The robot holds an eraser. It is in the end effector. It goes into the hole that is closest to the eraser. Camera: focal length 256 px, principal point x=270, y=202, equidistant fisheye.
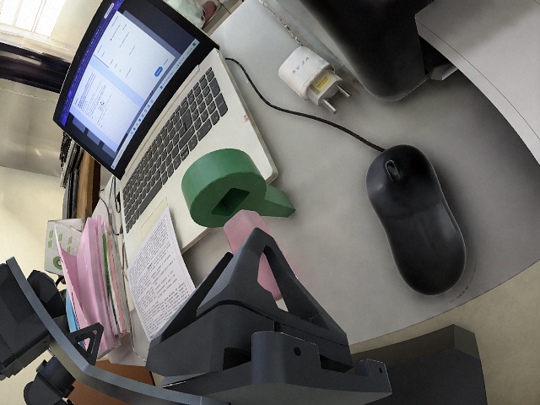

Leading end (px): x=238, y=217
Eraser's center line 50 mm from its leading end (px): x=273, y=283
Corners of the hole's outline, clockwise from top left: x=231, y=187, x=251, y=191, x=229, y=216, x=209, y=213
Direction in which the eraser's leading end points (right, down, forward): [-0.46, -0.78, 0.42]
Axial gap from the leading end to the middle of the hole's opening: 13.8 mm
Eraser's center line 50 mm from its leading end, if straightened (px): x=272, y=282
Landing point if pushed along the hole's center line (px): x=231, y=202
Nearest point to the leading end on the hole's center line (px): x=237, y=218
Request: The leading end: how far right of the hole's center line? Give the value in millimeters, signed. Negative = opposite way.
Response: 0.6
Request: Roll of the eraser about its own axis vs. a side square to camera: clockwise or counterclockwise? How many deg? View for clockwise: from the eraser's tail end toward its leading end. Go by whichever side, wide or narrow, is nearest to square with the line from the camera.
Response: Counterclockwise, 33°
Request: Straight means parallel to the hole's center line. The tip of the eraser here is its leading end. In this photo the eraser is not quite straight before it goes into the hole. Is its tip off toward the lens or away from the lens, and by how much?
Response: Toward the lens, 5°
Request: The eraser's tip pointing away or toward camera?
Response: toward
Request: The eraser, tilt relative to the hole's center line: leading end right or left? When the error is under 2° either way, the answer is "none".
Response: none
